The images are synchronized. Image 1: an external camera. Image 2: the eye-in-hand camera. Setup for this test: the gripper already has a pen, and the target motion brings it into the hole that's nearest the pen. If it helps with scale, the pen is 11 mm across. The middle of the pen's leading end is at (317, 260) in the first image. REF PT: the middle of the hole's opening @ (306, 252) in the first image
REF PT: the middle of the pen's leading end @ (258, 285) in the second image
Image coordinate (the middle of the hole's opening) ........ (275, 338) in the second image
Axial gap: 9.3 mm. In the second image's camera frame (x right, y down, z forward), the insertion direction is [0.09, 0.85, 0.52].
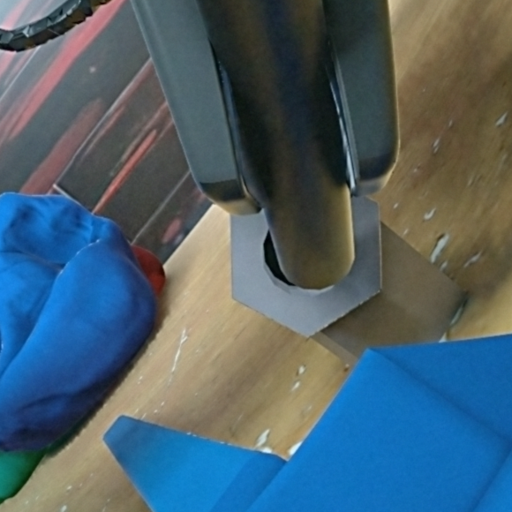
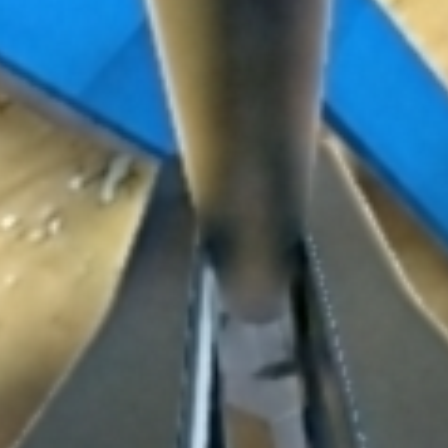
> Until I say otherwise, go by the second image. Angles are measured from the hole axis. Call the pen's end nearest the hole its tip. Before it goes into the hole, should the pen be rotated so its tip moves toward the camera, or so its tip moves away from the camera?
It should be rotated so its tip moves toward the camera.
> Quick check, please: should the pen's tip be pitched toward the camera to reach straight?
Yes
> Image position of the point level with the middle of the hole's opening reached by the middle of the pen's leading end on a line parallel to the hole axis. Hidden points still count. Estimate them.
(268, 334)
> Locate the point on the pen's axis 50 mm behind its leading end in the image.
(252, 194)
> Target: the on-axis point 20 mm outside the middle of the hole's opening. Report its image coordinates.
(252, 225)
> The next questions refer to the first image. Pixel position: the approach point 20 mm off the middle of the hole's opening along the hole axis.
(316, 262)
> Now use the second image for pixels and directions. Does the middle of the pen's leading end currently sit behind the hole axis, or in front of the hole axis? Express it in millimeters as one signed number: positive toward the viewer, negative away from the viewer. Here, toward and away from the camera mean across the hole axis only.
-1
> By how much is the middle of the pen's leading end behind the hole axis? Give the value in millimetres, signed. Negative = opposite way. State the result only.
+1
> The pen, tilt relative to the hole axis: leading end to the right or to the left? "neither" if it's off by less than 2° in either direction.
neither
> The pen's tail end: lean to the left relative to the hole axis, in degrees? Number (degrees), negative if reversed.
-1
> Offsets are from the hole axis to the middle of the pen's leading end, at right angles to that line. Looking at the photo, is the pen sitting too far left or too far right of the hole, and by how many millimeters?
Too far left, 1 mm
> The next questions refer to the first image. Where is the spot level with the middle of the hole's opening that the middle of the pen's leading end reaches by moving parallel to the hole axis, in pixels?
(312, 256)
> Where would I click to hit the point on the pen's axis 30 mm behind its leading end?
(287, 110)
